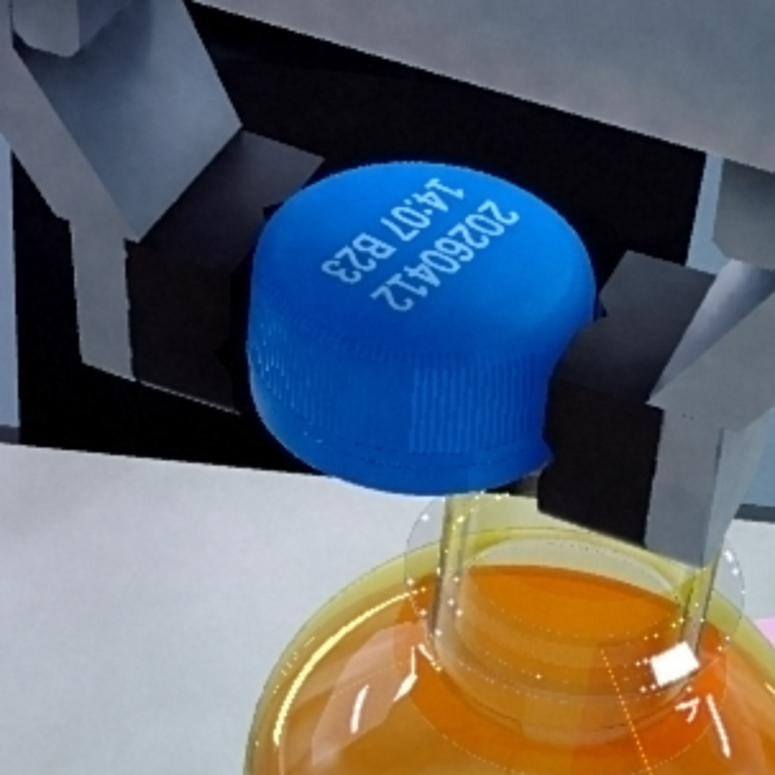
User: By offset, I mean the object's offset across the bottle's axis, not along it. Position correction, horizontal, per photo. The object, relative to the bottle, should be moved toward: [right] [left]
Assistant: Right
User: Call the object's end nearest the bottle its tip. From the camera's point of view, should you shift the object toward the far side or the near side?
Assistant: The far side
